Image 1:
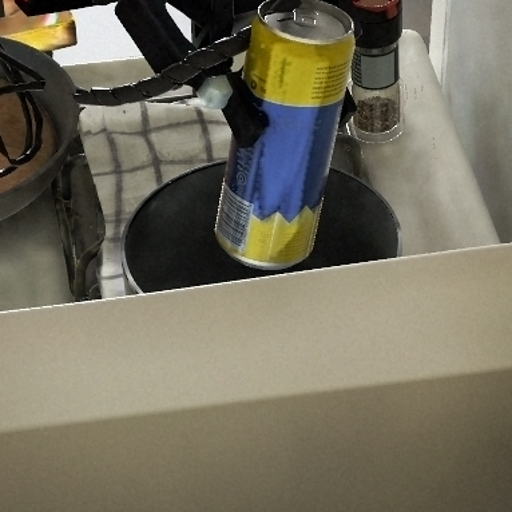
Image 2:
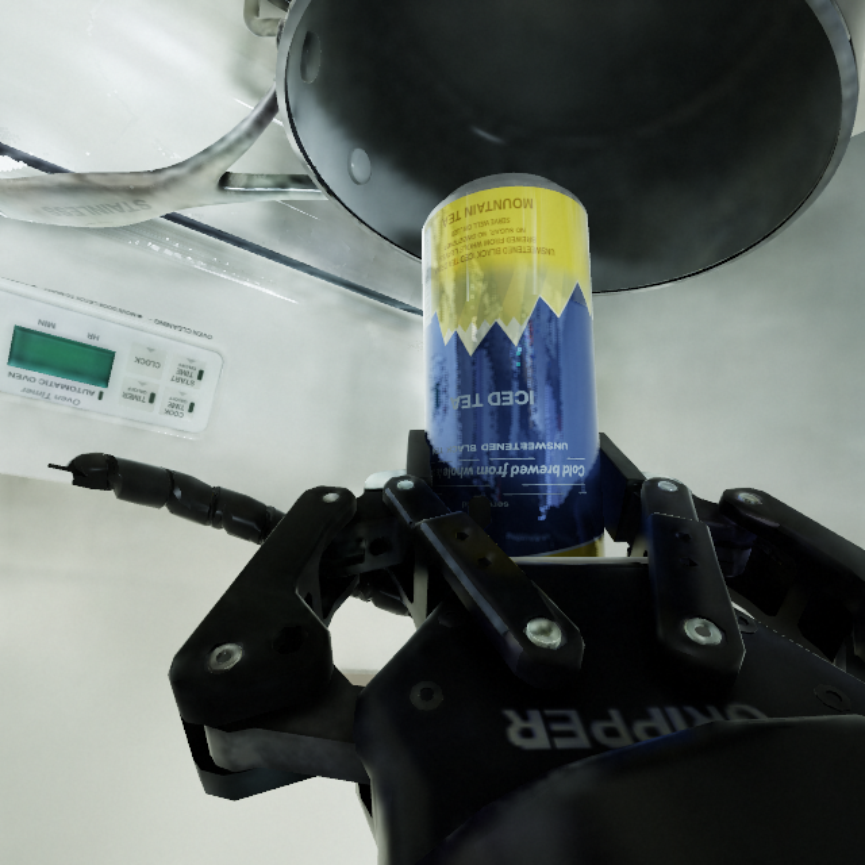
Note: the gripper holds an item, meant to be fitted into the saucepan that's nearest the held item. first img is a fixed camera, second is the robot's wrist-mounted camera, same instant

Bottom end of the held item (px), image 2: x=501, y=215
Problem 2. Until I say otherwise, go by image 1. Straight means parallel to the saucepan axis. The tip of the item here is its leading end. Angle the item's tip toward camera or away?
away
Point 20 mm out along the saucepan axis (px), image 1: x=260, y=215
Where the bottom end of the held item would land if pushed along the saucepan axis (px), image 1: x=262, y=255
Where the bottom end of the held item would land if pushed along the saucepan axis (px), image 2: x=505, y=201
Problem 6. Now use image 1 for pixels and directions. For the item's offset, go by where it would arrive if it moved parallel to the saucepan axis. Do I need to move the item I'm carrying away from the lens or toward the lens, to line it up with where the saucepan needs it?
I need to move it away from the lens.
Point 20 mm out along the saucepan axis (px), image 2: x=517, y=242
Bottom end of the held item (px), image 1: x=262, y=248
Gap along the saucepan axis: 5 mm
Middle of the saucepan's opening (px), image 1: x=261, y=241
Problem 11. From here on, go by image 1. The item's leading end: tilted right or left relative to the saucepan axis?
Left
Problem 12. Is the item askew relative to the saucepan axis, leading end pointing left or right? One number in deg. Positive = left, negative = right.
+10
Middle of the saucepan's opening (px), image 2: x=529, y=187
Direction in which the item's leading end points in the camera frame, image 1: [-0.16, 0.82, 0.55]
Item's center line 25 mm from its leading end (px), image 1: x=269, y=211
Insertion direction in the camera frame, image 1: [0.02, 0.74, 0.67]
